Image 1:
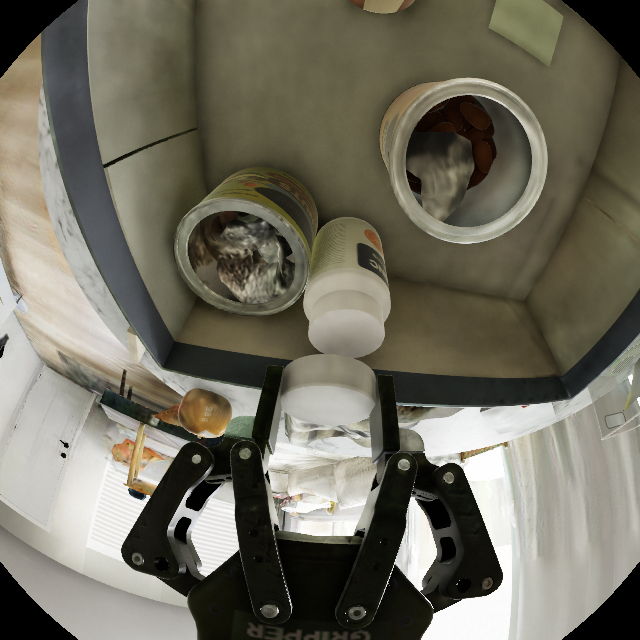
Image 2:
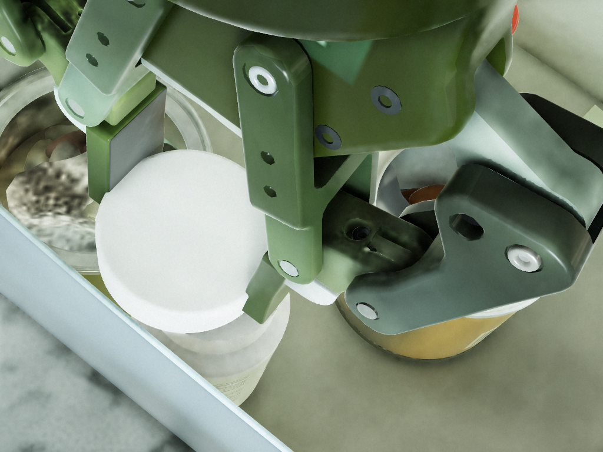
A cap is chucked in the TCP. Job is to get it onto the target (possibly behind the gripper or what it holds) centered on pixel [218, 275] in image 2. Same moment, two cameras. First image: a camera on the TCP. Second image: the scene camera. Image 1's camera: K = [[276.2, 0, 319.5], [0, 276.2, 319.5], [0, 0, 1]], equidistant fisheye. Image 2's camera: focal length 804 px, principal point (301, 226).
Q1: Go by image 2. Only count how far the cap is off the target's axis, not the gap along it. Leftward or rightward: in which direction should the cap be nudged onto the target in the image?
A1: Rightward
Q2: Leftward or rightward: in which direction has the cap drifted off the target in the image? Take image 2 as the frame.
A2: Leftward
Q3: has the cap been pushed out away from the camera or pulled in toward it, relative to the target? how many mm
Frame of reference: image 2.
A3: pulled in toward the camera, 4 mm
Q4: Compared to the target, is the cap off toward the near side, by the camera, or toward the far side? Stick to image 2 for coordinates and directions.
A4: Toward the near side, 4 mm.
